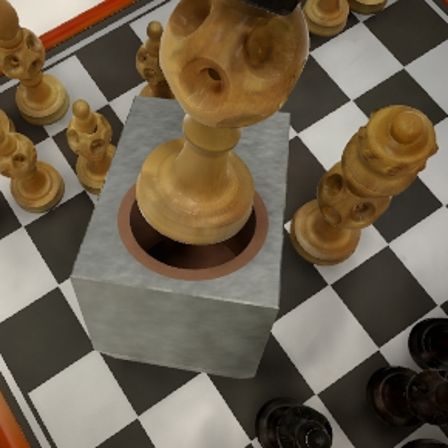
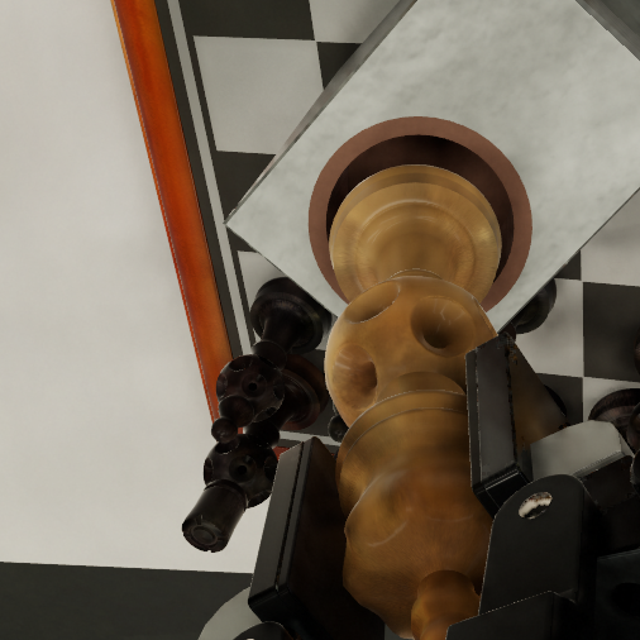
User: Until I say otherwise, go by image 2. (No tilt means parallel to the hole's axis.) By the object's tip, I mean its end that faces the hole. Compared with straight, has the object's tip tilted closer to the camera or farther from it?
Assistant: Closer to the camera.
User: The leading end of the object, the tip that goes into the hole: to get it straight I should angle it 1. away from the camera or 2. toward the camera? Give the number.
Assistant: 1
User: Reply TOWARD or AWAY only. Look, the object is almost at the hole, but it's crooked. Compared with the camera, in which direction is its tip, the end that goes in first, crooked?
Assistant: TOWARD
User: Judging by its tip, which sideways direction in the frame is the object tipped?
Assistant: Left
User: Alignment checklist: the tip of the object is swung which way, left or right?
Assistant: left
